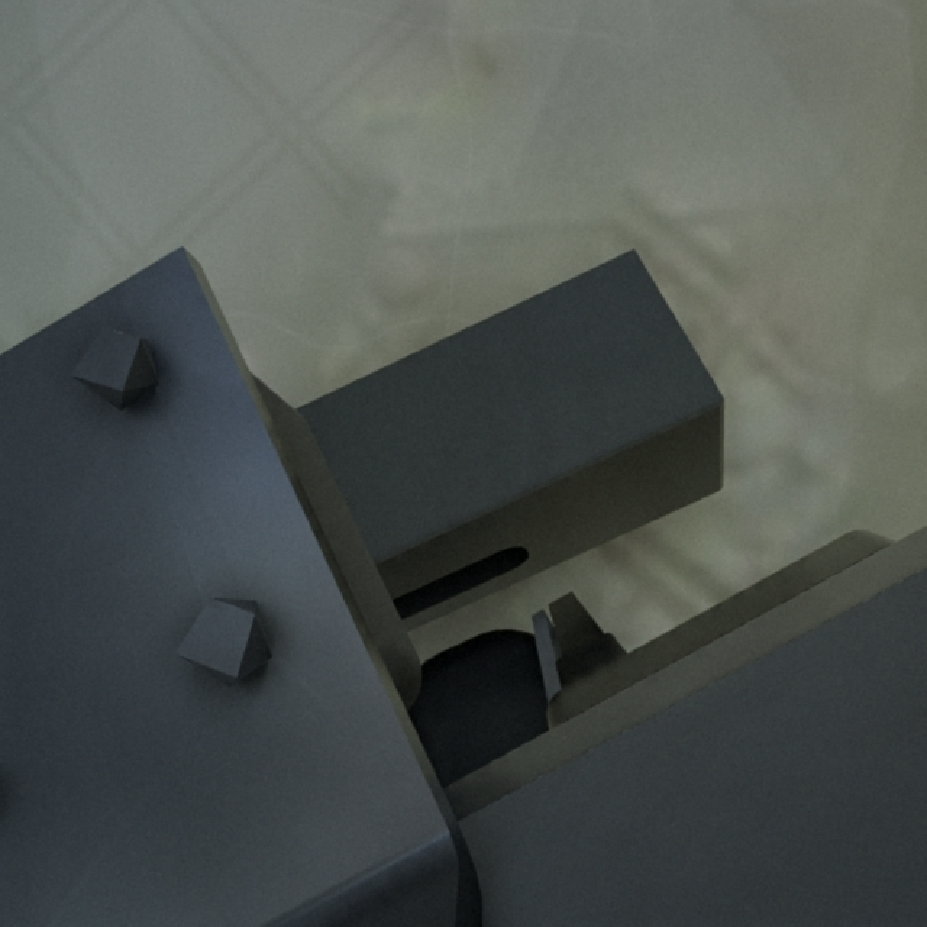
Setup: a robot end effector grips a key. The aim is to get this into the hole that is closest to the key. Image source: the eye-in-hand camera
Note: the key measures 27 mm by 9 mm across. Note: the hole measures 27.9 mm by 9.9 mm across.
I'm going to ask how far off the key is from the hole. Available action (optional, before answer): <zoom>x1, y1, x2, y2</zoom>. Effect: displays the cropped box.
<zoom>280, 500, 620, 840</zoom>
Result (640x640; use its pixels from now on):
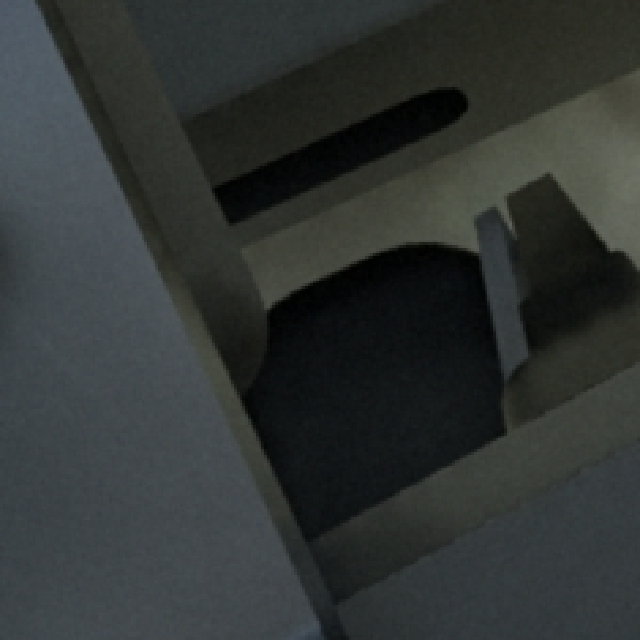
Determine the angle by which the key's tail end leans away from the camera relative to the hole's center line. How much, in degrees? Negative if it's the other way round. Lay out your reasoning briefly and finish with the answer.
If it were straight, the key would be seen about 73° from end-on
It's seen about 68° from end-on
Its tail end leans 73 - 68 = 5° nearer to the camera, so its leading end points further from the camera
=> -5
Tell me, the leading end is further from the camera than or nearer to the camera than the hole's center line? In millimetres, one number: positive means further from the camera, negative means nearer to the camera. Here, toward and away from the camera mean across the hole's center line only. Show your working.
Leading end at [344, 275], hole at [311, 167]
Gap along the axis ≈ 7.2 mm
Pushed straight in, it lands at [315, 198]
Its miss has a component of 30.9 px further from the camera
Scale that way ≈ 4.08 px/mm
Offset = 30.9 / 4.08 = 7.6 mm
=> 7.6
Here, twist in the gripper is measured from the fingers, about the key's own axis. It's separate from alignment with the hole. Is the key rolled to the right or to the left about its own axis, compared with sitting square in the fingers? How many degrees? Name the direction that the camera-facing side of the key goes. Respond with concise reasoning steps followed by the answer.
Across its leading end, its midline runs from [249, 317] to [439, 232]
Square in the fingers, that would run from [252, 320] to [437, 229]
So it's rolled about 5° to the right
=> 5 degrees right
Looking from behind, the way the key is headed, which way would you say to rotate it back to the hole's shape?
Counterclockwise.
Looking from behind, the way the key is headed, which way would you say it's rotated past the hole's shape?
Clockwise.
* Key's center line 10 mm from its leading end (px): [387, 384]
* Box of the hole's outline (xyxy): [152, 88, 469, 241]
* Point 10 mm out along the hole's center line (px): [354, 278]
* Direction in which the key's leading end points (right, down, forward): [-0.35, -0.78, 0.52]
